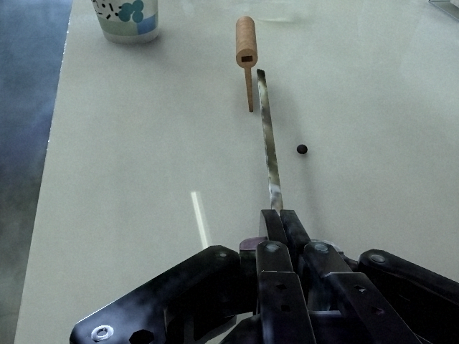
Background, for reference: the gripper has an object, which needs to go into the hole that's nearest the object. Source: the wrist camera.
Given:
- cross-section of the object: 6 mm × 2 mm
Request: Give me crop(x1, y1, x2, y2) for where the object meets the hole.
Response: crop(220, 30, 320, 130)
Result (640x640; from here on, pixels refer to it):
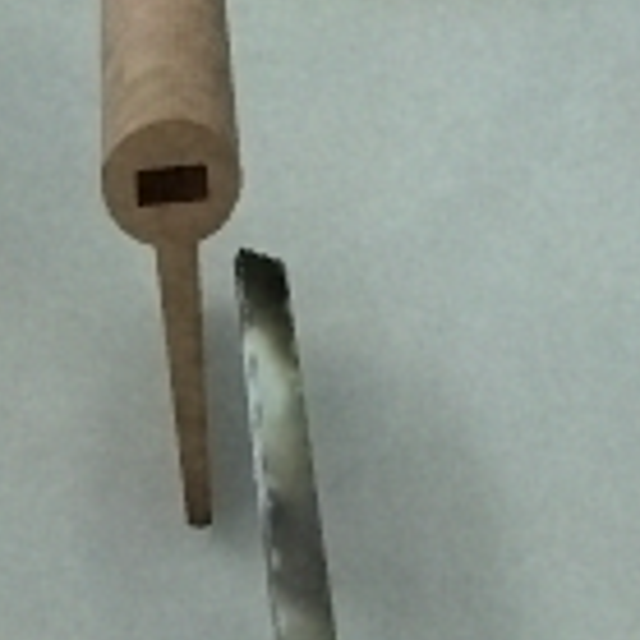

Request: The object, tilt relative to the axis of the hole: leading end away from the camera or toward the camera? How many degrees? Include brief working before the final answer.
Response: Leading end at (259, 261)
50 mm back along its center line: (289, 513)
If it were straight, that would be at (284, 512)
The difference has a component of 1.5 px away from the camera
At about 7.96 px/mm, that's 1.5 / 7.96 = 0.2 mm
Its tail end leans asin(0.2 / 50) = 0° that way
=> 0°

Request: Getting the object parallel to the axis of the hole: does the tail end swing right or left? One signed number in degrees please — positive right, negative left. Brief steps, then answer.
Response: Leading end at (259, 261)
50 mm back along its center line: (289, 513)
If it were straight, that would be at (284, 512)
The difference has a component of 5.2 px right
At about 9.77 px/mm, that's 5.2 / 9.77 = 0.5 mm
Its tail end leans asin(0.5 / 50) = 1° that way, so its leading end points left
=> -1

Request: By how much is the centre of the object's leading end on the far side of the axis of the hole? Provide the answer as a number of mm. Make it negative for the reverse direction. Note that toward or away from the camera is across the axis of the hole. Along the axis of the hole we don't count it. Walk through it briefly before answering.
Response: Leading end at (259, 261), hole at (171, 185)
Gap along the axis ≈ 7.3 mm
Pushed straight in, it lands at (256, 230)
Its miss has a component of 53.8 px away from the camera
Scale that way ≈ 7.66 px/mm
Offset = 53.8 / 7.66 = 7.0 mm
=> 7.0

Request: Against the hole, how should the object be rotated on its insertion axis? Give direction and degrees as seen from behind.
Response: Anticlockwise 26°

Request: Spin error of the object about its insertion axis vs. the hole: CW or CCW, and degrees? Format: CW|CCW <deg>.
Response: CW 26
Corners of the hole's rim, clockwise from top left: (133, 170), (206, 163), (209, 200), (136, 207)
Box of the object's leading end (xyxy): [233, 247, 286, 276]
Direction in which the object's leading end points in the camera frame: [0.00, -0.72, 0.69]
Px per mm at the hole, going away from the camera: 7.8
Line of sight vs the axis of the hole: 28°
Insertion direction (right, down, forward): [0.01, -0.72, 0.69]
